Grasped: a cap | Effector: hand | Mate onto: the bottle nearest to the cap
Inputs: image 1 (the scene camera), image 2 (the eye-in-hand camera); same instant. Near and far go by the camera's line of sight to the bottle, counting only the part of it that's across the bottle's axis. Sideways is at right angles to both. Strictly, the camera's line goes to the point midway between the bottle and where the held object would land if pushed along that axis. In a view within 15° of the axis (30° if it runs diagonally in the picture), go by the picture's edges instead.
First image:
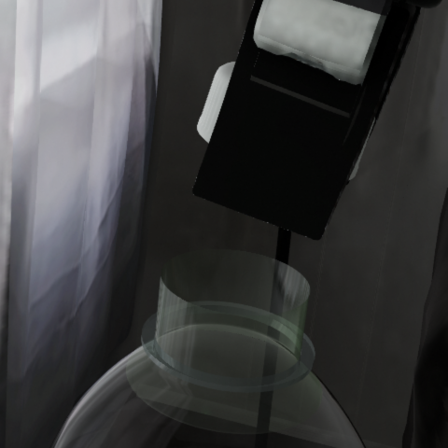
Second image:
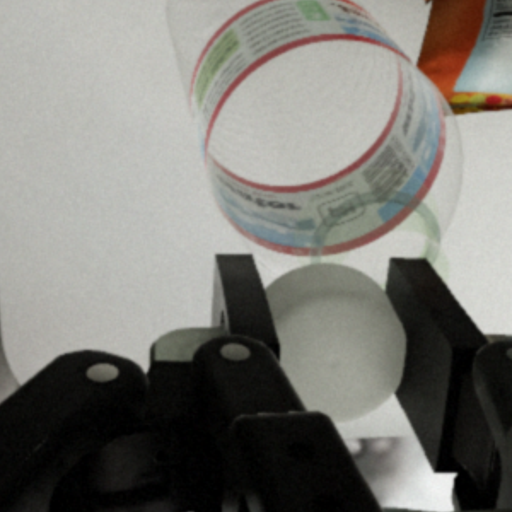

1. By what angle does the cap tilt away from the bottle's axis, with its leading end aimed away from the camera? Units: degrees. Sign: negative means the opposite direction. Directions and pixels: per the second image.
11.3

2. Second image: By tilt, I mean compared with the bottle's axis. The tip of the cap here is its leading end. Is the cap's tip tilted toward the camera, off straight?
No.
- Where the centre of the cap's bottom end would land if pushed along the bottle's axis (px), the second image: (290, 247)

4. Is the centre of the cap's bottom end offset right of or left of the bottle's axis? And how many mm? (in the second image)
Left, 16 mm

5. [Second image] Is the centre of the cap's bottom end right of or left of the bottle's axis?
Left
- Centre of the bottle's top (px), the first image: (227, 339)
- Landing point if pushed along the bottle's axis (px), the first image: (257, 294)
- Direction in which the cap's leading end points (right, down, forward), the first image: [-0.21, 0.90, 0.39]
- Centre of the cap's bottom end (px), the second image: (320, 331)
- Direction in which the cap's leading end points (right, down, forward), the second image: [-0.03, -0.33, 0.94]
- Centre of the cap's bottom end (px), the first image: (275, 147)
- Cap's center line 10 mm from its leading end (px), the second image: (331, 358)
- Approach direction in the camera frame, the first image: [-0.01, 0.93, 0.37]
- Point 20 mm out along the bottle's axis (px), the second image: (404, 307)

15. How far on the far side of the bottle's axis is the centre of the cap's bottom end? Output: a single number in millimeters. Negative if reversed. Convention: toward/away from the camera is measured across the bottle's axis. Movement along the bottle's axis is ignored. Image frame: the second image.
-9

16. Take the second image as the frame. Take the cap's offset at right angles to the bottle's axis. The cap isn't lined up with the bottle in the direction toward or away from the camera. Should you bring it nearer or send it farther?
Farther
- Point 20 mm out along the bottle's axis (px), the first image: (239, 229)
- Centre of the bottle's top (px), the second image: (376, 250)

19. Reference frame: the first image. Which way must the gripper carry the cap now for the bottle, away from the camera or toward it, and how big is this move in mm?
Toward the camera, 18 mm.

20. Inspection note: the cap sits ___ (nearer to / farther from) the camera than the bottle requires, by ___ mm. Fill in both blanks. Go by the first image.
Farther from, 18 mm
